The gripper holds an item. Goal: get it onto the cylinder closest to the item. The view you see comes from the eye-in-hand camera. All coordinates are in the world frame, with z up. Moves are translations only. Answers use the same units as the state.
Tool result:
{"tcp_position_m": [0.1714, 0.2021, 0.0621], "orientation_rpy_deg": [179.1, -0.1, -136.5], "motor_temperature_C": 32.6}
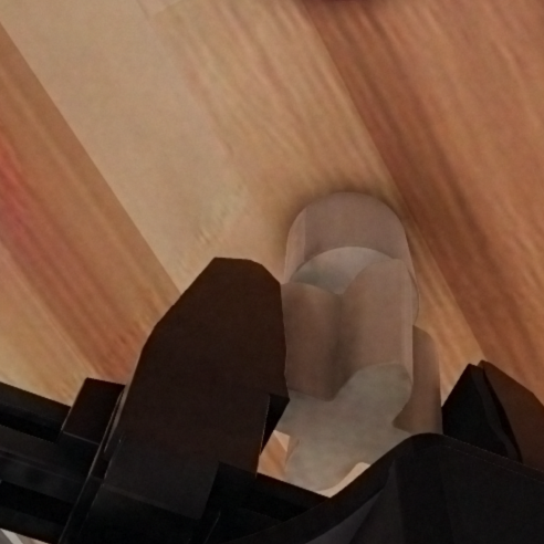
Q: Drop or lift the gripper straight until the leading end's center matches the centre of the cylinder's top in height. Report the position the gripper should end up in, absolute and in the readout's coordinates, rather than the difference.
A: [0.1714, 0.2021, 0.0390]

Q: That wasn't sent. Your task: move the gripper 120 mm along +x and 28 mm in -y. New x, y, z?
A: [0.2914, 0.1741, 0.0621]
